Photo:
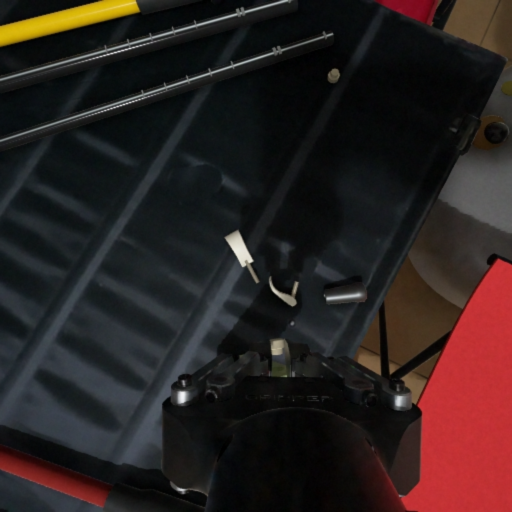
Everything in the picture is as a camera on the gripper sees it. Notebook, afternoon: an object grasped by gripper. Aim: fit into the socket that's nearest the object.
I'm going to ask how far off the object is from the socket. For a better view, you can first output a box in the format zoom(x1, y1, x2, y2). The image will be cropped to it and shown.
zoom(230, 320, 330, 420)
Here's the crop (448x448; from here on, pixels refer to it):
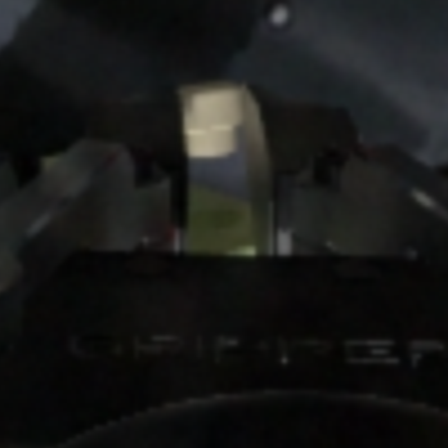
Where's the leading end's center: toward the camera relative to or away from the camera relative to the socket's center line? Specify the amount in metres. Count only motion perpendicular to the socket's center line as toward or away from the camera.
Unclear from this view: somewhere between 0.0140 m toward and 0.0010 m toward. A closer look or another angle would help.
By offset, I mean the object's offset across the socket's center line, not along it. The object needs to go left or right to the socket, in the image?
Left
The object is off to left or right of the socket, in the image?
Right
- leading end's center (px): x=212, y=152
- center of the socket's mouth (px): x=205, y=220
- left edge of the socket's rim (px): x=163, y=225
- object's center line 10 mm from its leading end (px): x=204, y=87
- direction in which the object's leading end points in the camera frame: [0.11, 0.98, -0.15]
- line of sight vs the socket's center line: 77°
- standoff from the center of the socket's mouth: 0.0123 m
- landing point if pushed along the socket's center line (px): x=222, y=231
